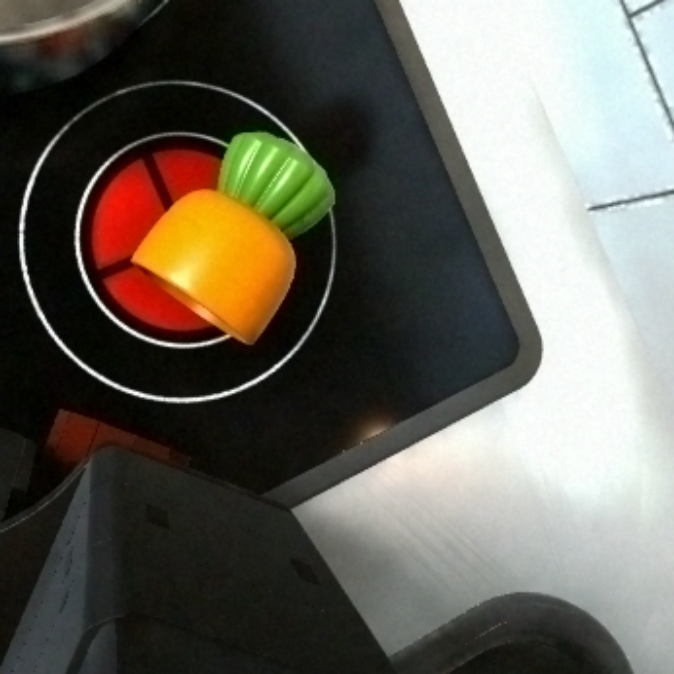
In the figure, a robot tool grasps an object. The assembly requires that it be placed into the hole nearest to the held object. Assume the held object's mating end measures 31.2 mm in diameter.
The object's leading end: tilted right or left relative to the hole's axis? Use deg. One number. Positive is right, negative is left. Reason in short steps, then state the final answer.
Leading end at (126, 432)
10 mm back along its center line: (110, 475)
If it were straight, that would be at (100, 468)
The difference has a component of 11.3 px right
At about 4.46 px/mm, that's 11.3 / 4.46 = 2.5 mm
Its back end leans asin(2.5 / 10) = 14° that way, so its leading end points left
Final answer: -14
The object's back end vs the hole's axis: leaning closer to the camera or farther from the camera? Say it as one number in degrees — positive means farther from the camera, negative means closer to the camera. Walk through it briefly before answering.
If it were straight, the object would be seen about 99° from end-on
It's seen about 88° from end-on
Its back end leans 99 - 88 = 11° closer to the camera, so its leading end points farther from the camera
Final answer: -11
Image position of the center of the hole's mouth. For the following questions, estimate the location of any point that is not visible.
(190, 303)
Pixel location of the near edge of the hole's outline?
(192, 299)
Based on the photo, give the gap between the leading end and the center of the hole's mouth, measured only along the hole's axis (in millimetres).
33.4 mm
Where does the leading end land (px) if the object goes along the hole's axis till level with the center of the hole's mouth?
(210, 312)
